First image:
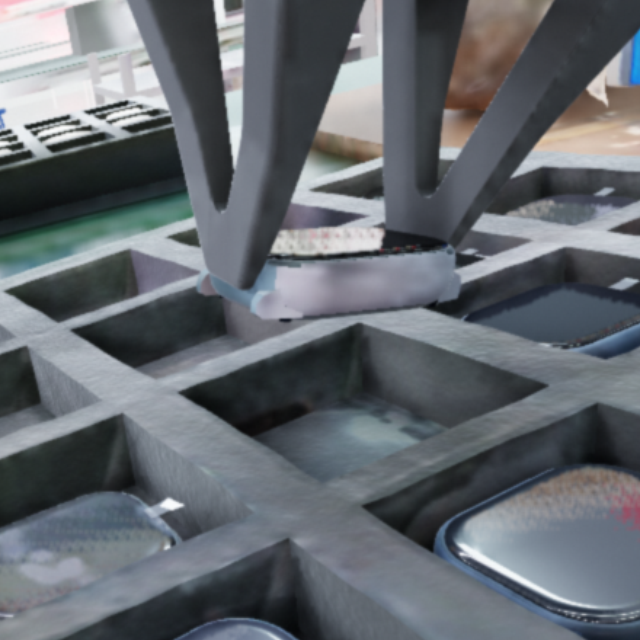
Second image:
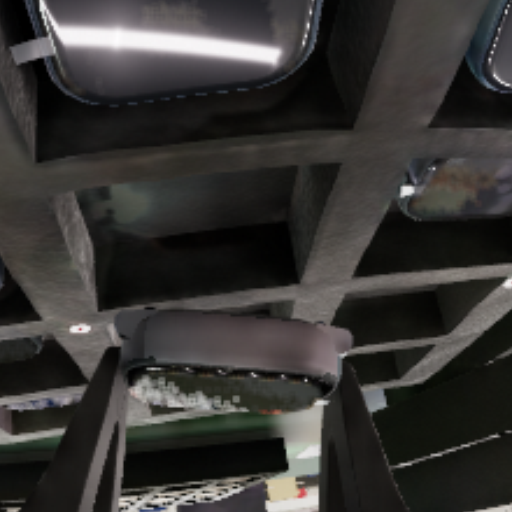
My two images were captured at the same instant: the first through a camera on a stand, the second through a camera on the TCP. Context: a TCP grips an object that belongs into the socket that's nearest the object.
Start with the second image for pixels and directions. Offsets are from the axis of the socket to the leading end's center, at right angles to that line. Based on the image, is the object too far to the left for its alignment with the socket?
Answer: No
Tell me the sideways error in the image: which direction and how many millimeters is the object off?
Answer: Right, 4.4 mm
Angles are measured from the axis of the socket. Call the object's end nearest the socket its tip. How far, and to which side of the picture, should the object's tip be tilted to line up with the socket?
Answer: 12° to the left
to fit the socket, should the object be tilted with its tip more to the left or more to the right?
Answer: left
